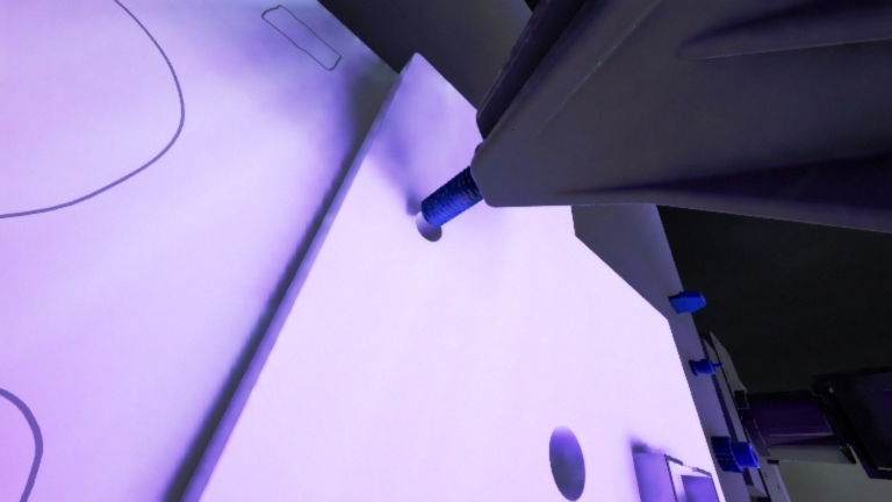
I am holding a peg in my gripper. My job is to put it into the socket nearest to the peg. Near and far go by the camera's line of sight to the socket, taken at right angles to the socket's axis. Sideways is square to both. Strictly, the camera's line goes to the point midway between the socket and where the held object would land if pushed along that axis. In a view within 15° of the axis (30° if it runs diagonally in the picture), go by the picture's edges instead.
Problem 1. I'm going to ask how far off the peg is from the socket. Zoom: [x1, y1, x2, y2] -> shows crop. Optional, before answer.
[360, 150, 500, 290]
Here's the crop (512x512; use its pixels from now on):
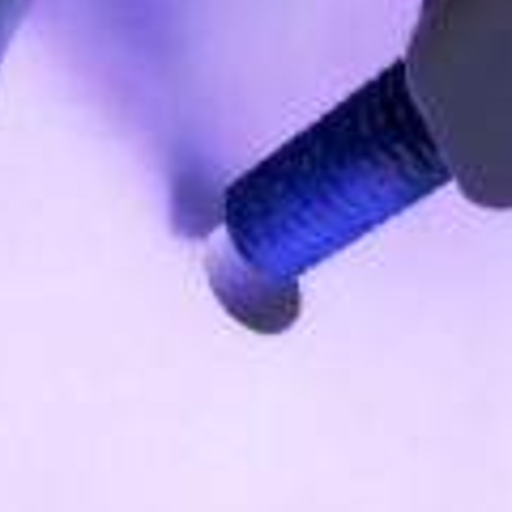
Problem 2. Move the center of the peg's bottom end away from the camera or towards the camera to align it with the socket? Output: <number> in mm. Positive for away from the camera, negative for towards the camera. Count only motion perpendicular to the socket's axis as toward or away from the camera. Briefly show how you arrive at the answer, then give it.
Leading end at (263, 231), socket at (254, 277)
Gap along the axis ≈ 5.2 mm
Pushed straight in, it lands at (218, 264)
Its miss has a component of 21.3 px towards the camera
Scale that way ≈ 9.1 px/mm
Offset = 21.3 / 9.1 = 2.3 mm
Answer: 2.3
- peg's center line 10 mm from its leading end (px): (366, 160)
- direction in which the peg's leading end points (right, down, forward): [-0.68, 0.37, 0.63]
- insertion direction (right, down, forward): [-0.65, 0.38, 0.65]
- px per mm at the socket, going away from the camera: 8.9
